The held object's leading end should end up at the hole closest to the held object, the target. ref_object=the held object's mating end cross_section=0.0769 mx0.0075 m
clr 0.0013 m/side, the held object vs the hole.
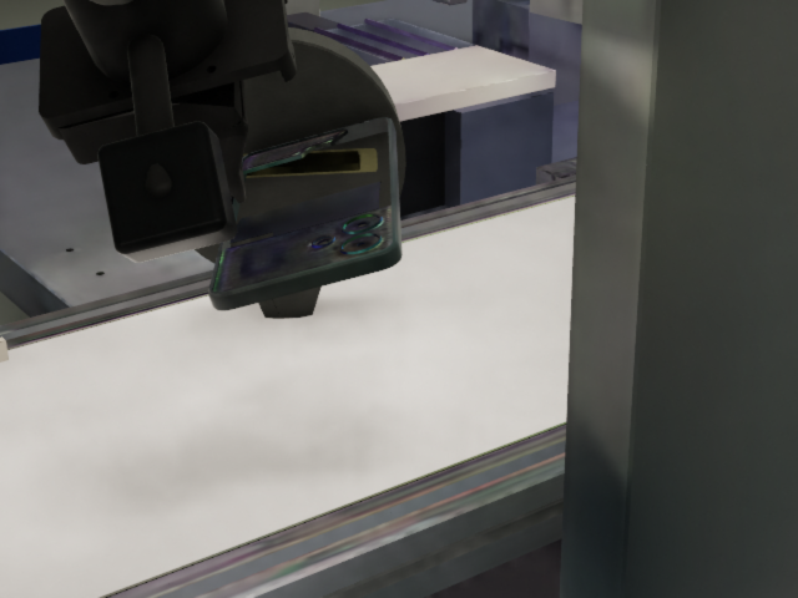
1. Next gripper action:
Tilt the held object's rear end 3 deg to the right, pivoting on its leading end. Roll it 14 deg clockwise, as seen from its rear end. Move the held object 19.2 mm to the left and 12.8 mm further from the camera. Then push it straight in.
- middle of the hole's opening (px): [279, 164]
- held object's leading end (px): [317, 141]
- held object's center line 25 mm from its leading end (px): [315, 157]
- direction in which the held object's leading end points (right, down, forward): [-0.02, -0.40, 0.92]
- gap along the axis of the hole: 4.4 mm
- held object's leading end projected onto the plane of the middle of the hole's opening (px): [317, 138]
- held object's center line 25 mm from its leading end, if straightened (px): [319, 157]
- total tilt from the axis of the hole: 3 deg
